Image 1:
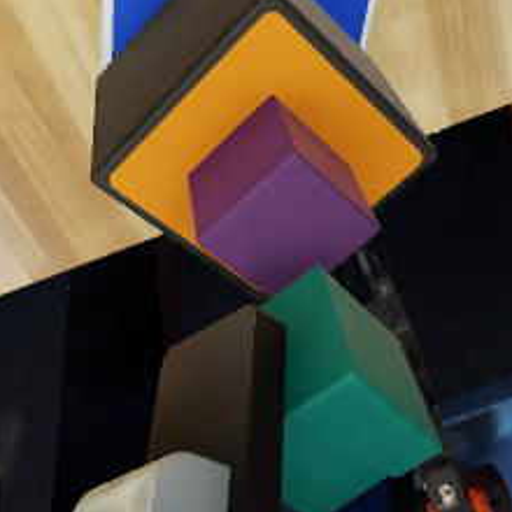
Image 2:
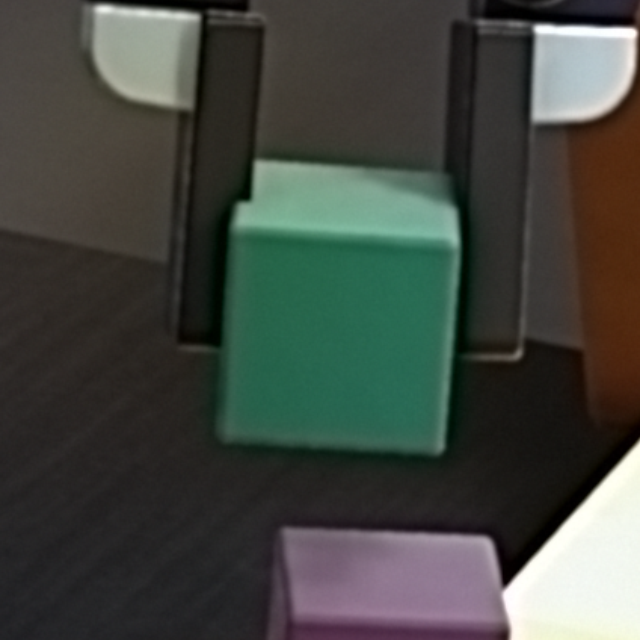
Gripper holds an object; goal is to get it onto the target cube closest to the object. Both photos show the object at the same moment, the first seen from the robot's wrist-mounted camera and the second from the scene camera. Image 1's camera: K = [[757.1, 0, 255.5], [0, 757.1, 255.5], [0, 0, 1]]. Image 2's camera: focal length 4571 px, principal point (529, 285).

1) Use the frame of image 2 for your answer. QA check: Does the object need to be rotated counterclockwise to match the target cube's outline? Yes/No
Yes
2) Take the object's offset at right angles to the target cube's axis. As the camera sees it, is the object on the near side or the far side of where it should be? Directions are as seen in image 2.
the far side
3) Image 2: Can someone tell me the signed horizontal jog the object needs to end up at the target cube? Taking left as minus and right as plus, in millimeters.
+8.6 mm
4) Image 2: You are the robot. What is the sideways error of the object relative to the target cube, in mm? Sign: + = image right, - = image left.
-8.6 mm
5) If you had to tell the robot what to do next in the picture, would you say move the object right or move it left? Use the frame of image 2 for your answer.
I'd say move it right.
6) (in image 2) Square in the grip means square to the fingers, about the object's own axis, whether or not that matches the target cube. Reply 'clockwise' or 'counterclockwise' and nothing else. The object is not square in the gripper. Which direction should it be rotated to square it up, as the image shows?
counterclockwise
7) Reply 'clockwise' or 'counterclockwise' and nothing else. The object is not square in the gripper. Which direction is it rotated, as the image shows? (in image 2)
clockwise
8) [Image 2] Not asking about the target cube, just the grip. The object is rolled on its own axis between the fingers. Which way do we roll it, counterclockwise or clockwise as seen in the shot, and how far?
Counterclockwise, 5.5°
